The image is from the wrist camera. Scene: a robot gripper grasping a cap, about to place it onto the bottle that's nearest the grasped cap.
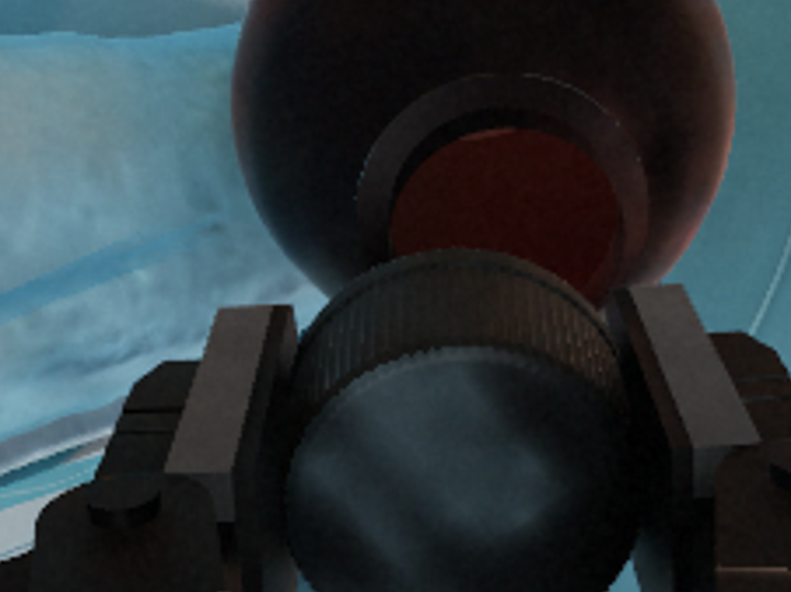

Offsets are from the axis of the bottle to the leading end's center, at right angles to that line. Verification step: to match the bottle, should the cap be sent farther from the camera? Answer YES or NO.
NO

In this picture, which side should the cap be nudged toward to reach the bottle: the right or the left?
It should be nudged toward the right.

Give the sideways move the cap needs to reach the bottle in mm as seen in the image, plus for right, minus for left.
+6.7 mm

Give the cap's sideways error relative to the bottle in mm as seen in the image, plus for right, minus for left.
-6.7 mm
